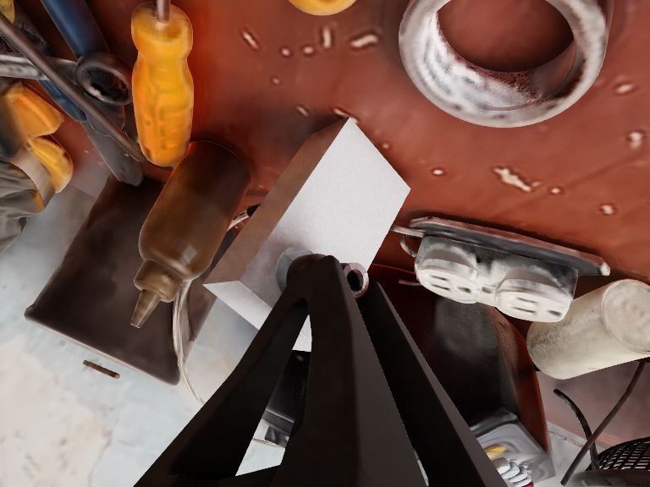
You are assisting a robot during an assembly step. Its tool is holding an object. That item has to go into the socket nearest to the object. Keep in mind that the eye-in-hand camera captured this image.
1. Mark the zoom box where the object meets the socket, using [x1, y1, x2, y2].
[270, 210, 400, 340]
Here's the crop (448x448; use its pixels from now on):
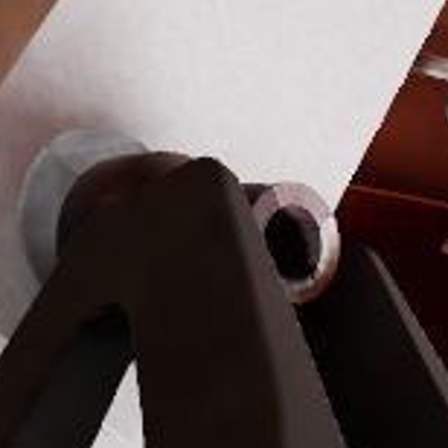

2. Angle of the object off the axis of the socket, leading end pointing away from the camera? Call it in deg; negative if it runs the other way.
-1
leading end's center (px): (120, 243)

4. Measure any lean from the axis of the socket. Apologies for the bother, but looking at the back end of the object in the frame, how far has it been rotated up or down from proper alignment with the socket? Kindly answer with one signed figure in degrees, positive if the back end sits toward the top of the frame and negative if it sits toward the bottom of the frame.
-4°
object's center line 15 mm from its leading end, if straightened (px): (221, 233)
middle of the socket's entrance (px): (105, 226)
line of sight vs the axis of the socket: 34°
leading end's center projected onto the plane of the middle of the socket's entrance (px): (109, 243)
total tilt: 4°
